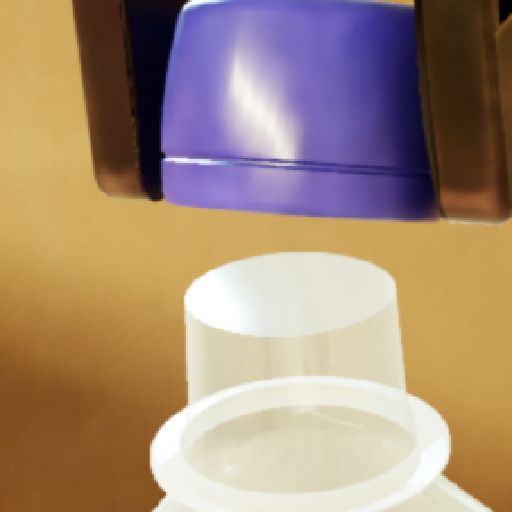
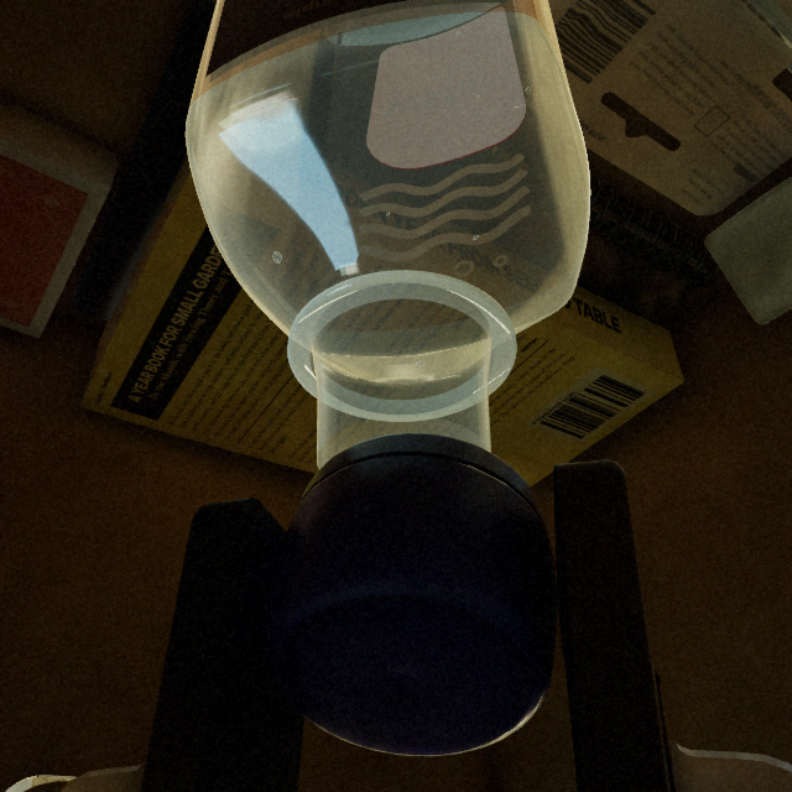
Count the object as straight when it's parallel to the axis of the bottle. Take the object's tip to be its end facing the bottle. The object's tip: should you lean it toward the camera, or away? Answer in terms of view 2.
toward

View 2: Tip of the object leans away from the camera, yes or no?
Yes

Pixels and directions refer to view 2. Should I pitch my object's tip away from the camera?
No.

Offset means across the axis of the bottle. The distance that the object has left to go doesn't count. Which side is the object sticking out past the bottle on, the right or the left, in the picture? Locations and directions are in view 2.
right

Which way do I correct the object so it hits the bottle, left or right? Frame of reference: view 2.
left

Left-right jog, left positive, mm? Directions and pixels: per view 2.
2.0 mm

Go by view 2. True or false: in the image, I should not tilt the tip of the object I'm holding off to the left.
False

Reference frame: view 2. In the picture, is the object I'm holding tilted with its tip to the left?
No
